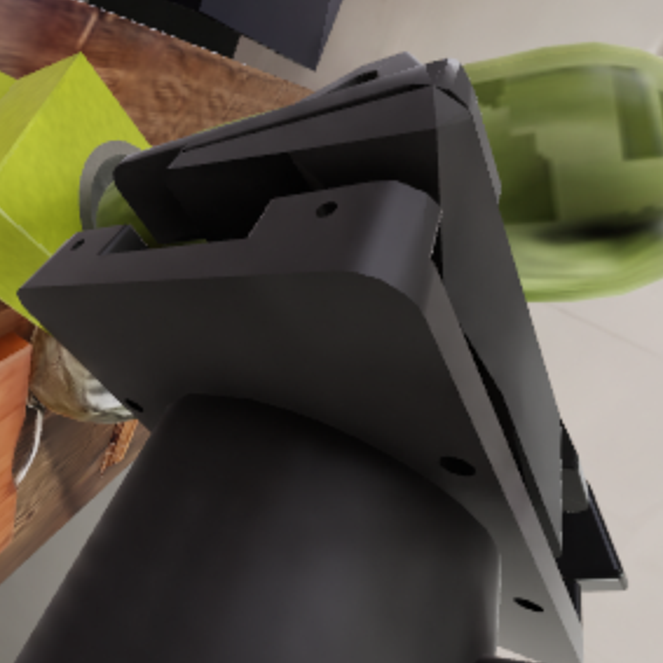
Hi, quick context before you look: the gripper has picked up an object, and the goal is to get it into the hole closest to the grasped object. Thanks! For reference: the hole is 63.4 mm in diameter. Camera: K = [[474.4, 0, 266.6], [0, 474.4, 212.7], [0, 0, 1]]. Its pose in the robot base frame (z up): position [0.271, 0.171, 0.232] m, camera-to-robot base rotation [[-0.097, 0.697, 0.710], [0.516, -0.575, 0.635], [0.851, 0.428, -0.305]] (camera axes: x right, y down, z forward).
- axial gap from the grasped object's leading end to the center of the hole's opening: 8 mm
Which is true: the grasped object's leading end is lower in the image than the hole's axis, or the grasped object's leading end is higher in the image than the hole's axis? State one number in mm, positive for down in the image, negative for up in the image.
2
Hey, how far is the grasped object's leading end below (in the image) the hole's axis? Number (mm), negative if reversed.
2
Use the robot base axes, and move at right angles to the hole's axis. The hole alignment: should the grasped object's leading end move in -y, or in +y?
+y
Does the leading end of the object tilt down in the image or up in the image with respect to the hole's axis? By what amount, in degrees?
5° up
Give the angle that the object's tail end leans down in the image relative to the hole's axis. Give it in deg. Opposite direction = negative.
5
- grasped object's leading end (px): [139, 224]
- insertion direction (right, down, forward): [-0.92, 0.23, 0.33]
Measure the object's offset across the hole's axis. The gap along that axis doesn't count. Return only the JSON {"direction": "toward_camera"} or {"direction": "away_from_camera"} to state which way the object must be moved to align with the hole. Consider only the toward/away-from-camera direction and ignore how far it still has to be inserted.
{"direction": "away_from_camera"}
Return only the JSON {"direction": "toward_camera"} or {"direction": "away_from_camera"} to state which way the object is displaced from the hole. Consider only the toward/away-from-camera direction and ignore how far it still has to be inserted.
{"direction": "toward_camera"}
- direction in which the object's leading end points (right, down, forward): [-0.81, 0.09, 0.58]
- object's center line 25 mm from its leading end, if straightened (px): [189, 210]
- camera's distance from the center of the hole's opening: 22.8 cm
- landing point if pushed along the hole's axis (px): [124, 228]
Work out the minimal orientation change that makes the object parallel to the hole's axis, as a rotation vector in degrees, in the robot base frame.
[-15, 2, -10]
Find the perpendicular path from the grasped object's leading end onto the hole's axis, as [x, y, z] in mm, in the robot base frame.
[6.0, 11.4, -2.1]
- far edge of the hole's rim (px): [173, 211]
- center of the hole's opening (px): [139, 220]
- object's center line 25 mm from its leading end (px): [180, 219]
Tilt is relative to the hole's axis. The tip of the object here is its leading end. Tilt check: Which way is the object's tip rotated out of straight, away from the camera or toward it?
The tip is rotated 17° away from the camera.
